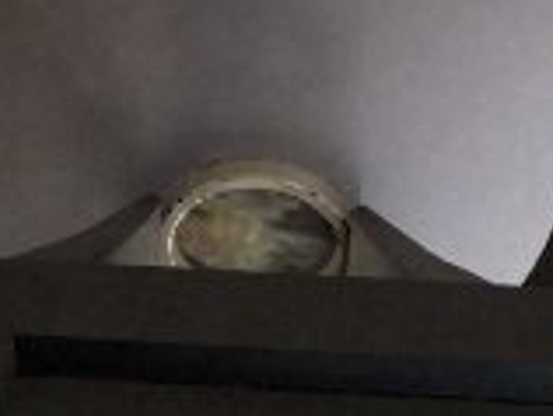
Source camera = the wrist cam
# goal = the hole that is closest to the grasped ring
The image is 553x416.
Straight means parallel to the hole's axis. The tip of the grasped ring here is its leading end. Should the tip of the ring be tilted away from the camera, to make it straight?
No

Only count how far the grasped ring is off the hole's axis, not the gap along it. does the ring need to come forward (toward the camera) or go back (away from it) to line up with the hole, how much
back, 1.8 mm

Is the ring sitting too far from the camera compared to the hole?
No
